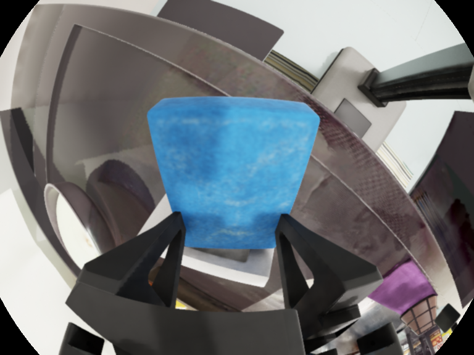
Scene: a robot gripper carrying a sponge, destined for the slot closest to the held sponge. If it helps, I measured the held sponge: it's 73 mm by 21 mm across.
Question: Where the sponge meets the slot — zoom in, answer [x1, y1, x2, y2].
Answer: [70, 65, 360, 355]
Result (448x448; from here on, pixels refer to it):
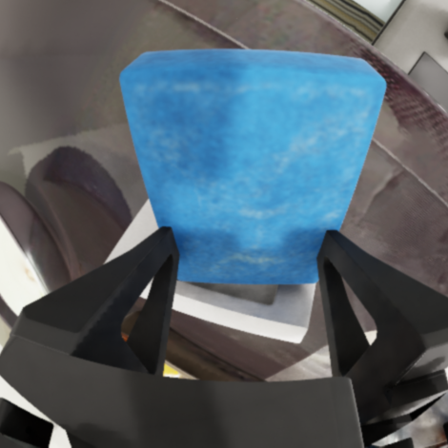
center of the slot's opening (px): (210, 268)
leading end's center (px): (247, 268)
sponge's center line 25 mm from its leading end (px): (248, 241)
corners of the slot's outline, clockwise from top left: (160, 234), (283, 266), (272, 306), (141, 267)
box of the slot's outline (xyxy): [141, 234, 283, 306]
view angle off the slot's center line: 31°
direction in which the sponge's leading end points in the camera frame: [-0.04, 0.76, 0.65]

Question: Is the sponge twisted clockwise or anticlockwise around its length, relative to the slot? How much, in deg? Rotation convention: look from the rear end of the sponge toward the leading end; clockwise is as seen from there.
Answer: 15° anticlockwise

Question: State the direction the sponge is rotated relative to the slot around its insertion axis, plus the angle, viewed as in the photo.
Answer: counterclockwise, 15°

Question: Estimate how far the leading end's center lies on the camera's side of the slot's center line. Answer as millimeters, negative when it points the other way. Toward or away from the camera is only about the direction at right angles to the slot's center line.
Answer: 7

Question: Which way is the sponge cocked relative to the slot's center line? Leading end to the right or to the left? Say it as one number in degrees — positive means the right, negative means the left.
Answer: -1

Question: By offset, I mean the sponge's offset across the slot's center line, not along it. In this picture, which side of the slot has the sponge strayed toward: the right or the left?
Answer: It has strayed toward the right.

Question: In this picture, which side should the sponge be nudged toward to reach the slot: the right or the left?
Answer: It should be nudged toward the left.
